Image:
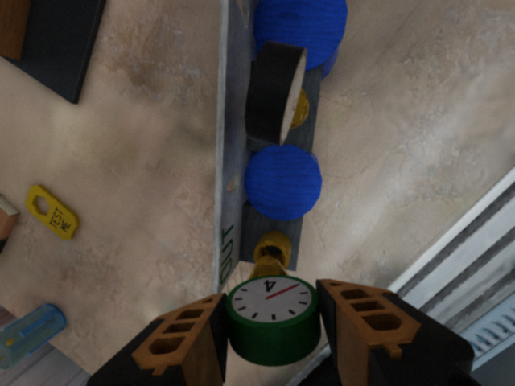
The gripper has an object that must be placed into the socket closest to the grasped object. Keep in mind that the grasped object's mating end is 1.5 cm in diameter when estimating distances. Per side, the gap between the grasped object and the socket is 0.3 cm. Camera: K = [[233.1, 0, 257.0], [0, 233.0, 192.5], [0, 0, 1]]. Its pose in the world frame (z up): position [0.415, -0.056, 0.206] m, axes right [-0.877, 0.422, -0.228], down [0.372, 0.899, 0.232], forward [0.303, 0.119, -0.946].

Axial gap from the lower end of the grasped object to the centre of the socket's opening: 7.9 mm
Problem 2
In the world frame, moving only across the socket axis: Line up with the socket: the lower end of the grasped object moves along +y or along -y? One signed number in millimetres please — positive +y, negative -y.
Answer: 0.3
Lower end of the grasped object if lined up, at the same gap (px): (269, 263)
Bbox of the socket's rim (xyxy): [257, 245, 284, 270]
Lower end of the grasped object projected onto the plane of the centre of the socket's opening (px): (269, 258)
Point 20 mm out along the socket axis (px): (266, 271)
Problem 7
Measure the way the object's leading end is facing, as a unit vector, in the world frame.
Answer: [0.26, 0.02, -0.96]
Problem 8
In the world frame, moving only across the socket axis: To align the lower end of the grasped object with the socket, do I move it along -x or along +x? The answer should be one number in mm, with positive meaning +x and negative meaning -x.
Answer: -1.6
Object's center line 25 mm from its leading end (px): (269, 278)
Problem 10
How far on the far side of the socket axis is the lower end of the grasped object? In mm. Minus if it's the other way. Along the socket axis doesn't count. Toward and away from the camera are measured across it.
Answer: 0.8
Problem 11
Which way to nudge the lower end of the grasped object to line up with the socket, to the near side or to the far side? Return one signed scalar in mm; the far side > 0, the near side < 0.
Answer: -0.8
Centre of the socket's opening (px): (271, 258)
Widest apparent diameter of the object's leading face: 19 px
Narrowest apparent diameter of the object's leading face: 18 px
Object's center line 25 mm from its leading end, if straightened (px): (260, 282)
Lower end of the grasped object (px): (267, 263)
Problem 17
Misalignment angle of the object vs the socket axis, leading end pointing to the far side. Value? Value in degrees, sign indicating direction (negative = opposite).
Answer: 11.3
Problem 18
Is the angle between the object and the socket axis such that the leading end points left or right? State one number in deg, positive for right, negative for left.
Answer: -10.5
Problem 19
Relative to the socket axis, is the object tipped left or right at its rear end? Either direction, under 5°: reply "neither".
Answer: Right
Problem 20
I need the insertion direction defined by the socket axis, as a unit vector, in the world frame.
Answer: [0.00, 0.00, -1.00]
